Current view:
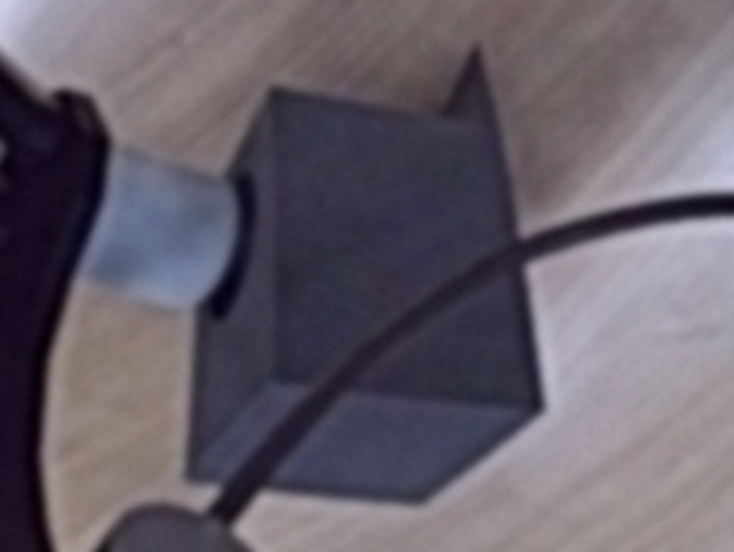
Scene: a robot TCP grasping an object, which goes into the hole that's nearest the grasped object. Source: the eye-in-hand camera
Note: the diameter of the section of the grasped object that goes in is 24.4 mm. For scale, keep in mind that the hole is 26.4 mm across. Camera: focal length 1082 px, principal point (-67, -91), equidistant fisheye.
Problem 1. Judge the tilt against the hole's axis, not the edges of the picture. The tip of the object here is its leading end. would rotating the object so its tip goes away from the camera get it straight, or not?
no

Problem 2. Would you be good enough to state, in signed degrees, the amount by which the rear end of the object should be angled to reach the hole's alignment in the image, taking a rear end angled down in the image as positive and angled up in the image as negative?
+6°

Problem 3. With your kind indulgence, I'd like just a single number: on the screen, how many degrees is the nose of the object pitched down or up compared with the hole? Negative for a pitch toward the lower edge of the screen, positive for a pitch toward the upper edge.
-6°

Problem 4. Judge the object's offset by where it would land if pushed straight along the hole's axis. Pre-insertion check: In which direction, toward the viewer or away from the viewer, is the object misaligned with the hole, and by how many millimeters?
Away from the viewer, 3.9 mm

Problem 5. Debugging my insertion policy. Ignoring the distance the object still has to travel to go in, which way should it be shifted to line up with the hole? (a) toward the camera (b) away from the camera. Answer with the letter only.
a
